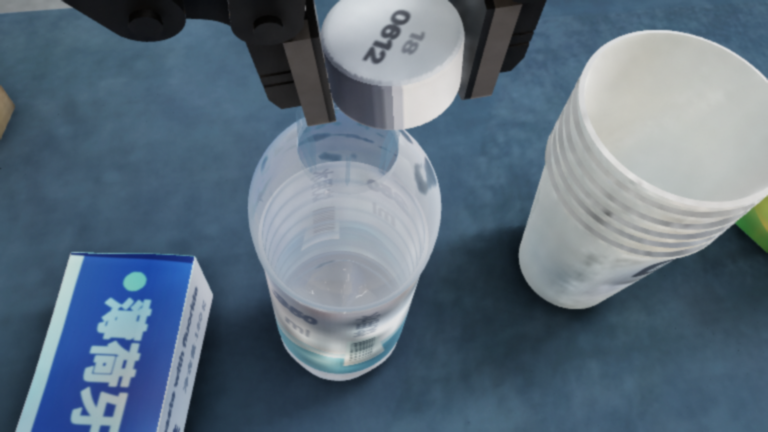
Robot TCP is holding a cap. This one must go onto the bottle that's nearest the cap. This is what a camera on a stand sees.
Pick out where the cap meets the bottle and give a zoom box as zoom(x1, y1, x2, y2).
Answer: zoom(250, 0, 530, 280)
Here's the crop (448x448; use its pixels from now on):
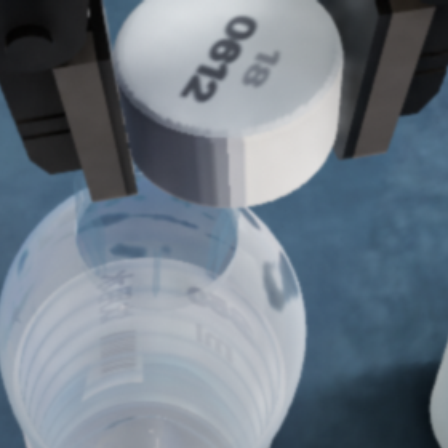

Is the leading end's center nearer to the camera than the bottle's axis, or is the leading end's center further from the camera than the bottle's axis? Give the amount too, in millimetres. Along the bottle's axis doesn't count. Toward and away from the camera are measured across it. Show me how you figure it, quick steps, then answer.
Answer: Leading end at [230, 128], bottle at [159, 181]
Gap along the axis ≈ 7.3 mm
Pushed straight on, it lands at [226, 160]
Its miss has a component of 27.7 px further from the camera
Scale that way ≈ 5.37 px/mm
Offset = 27.7 / 5.37 = 5.2 mm
Answer: further, 5.2 mm

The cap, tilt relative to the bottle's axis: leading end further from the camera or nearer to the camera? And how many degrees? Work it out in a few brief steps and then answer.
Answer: If it were straight, the cap would be seen about 40° from end-on
It's seen about 42° from end-on
Its upper end leans 42 - 40 = 2° further from the camera, so its leading end points nearer to the camera
Answer: nearer, 2 degrees

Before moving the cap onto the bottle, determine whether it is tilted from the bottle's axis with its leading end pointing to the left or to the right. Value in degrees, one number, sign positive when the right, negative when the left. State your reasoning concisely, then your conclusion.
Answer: Leading end at [230, 128]
10 mm back along its center line: [228, 78]
If it were straight, that would be at [236, 80]
The difference has a component of 8.9 px to the left
At about 7.35 px/mm, that's 8.9 / 7.35 = 1.2 mm
Its upper end leans asin(1.2 / 10) = 7° that way, so its leading end points to the right
Answer: +7
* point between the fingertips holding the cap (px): [226, 98]
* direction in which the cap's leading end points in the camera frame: [0.04, 0.50, 0.87]
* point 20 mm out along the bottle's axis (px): [163, 89]
